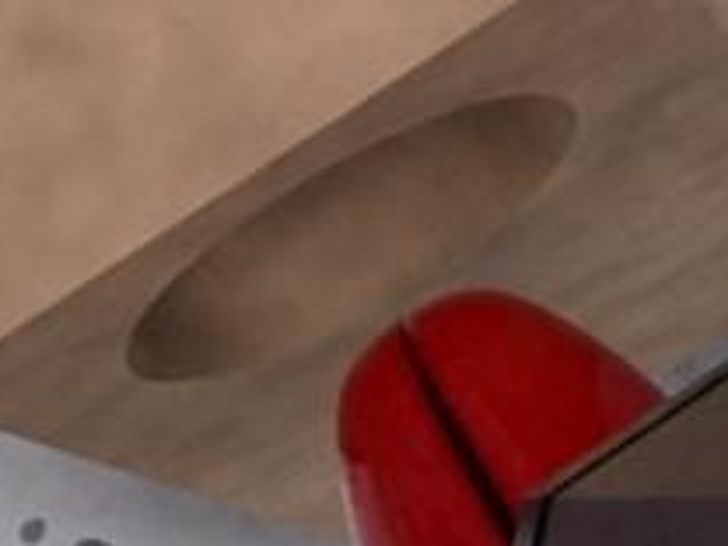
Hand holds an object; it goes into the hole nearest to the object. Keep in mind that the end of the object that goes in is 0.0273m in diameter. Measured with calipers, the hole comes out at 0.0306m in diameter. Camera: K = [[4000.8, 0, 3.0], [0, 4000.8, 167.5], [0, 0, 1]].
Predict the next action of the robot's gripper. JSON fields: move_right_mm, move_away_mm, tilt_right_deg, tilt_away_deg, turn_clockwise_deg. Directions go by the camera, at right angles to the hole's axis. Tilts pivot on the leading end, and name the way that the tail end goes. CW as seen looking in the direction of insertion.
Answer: {"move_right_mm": -0.4, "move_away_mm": 0.1, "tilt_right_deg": -3, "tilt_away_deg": -11, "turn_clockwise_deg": 0}
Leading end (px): (403, 316)
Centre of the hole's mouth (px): (352, 242)
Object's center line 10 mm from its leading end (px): (496, 459)
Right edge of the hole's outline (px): (576, 112)
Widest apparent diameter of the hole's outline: 515 px
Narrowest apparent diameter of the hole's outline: 146 px
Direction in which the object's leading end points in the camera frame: [-0.53, -0.83, 0.16]
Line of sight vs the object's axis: 85.5°
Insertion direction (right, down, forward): [-0.46, -0.82, 0.34]
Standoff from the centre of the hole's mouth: 5.5 mm
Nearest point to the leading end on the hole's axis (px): (398, 320)
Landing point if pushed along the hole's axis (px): (358, 238)
